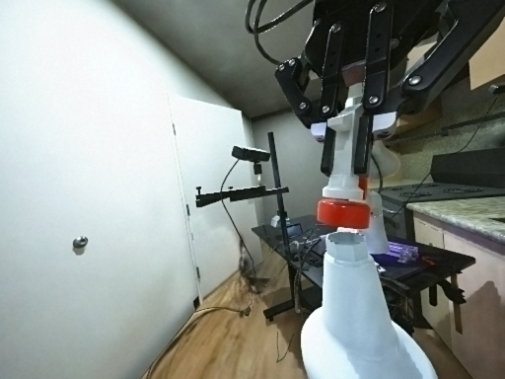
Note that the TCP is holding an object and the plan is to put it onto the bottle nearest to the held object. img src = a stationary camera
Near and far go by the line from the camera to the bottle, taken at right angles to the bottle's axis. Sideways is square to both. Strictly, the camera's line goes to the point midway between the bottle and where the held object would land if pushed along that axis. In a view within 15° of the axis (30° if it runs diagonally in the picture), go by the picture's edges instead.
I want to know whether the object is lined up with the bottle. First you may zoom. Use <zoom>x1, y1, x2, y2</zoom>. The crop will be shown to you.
<zoom>220, 70, 410, 260</zoom>
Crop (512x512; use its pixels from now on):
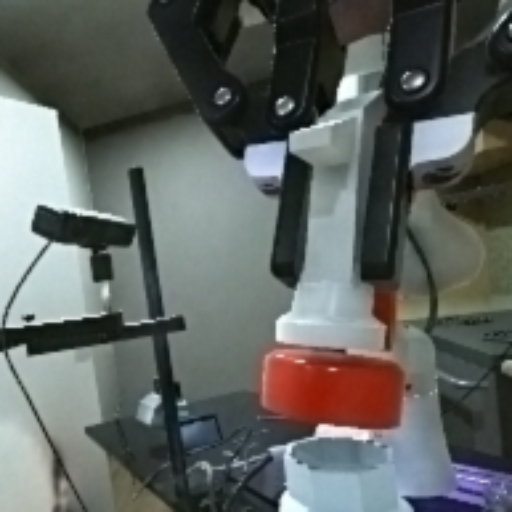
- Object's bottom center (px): (326, 412)
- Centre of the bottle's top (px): (337, 452)
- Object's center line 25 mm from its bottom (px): (334, 319)
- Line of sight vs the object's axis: 79°
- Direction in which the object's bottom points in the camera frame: [-0.06, 1.00, 0.05]
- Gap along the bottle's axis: 12 mm
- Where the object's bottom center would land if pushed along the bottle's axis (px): (331, 454)
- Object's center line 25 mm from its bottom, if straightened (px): (316, 319)
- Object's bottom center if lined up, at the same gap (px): (332, 410)
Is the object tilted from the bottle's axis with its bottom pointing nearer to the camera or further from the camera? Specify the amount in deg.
6° nearer
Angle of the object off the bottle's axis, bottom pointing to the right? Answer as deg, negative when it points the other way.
-10
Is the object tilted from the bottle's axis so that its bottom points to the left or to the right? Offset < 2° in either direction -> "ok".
Left
